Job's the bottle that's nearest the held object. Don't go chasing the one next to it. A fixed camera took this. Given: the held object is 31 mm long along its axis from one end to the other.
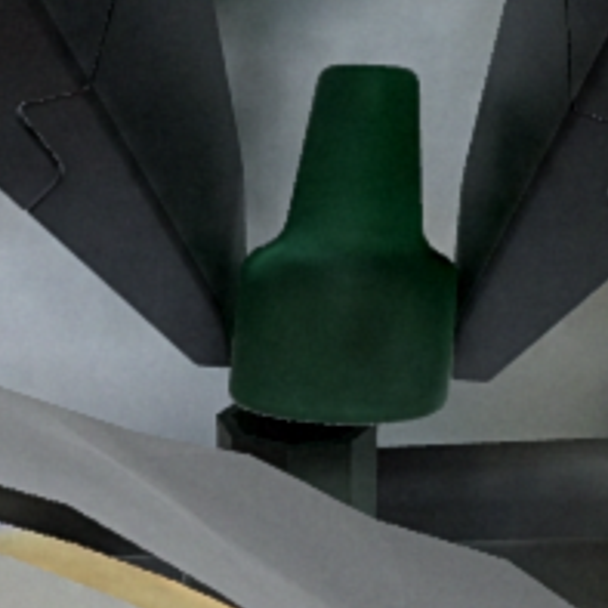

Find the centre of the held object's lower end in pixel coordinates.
[337, 405]
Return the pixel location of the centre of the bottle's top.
[295, 417]
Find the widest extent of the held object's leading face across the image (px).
221 px
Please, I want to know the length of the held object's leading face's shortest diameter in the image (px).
44 px
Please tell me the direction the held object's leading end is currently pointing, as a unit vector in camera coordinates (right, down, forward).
[-0.04, 0.98, 0.17]
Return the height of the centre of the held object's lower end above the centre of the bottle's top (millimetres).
5.1 mm
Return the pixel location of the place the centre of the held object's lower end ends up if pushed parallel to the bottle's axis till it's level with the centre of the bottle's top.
[337, 455]
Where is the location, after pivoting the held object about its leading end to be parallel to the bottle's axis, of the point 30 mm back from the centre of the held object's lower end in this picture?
[341, 78]
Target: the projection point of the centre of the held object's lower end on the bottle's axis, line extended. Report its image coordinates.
[295, 369]
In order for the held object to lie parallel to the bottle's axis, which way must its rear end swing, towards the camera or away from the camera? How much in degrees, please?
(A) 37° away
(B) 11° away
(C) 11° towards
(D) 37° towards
C
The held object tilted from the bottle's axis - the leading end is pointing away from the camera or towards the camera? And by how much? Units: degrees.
towards, 11°
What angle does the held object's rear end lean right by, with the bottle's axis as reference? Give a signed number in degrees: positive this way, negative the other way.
+2
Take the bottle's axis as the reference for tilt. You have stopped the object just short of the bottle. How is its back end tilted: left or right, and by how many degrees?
Right, 2°
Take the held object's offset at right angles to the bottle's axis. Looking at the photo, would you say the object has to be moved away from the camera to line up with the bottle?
Yes
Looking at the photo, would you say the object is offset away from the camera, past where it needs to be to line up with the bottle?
No
